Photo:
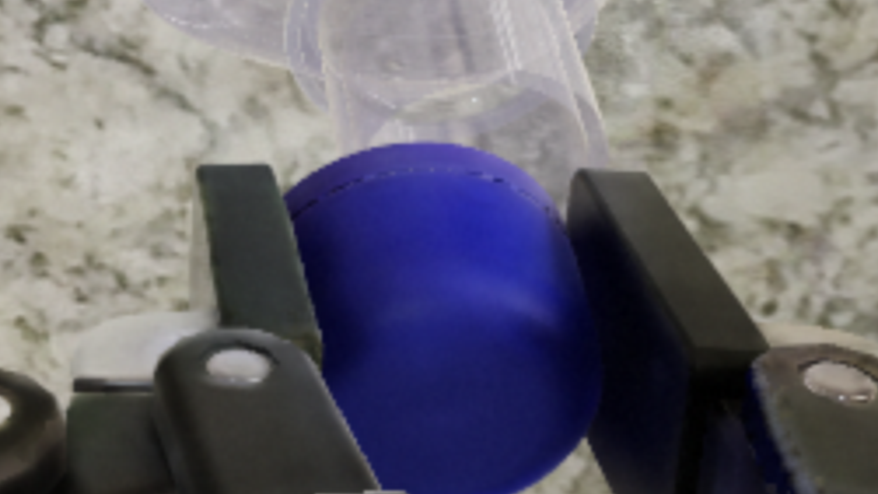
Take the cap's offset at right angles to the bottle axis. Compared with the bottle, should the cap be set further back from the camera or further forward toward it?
Further forward
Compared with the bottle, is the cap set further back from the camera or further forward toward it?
Further back
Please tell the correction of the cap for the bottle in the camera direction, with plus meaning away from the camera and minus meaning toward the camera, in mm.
-5.9 mm
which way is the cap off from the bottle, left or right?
left
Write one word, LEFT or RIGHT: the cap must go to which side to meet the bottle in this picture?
RIGHT
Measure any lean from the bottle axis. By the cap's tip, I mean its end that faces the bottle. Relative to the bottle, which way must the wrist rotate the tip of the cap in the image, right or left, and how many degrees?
Right, 2 degrees
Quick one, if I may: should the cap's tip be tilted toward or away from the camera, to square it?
Toward
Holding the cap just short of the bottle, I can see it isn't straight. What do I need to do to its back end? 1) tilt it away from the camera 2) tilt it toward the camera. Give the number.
1
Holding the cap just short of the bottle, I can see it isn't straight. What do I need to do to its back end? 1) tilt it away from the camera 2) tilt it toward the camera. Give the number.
1
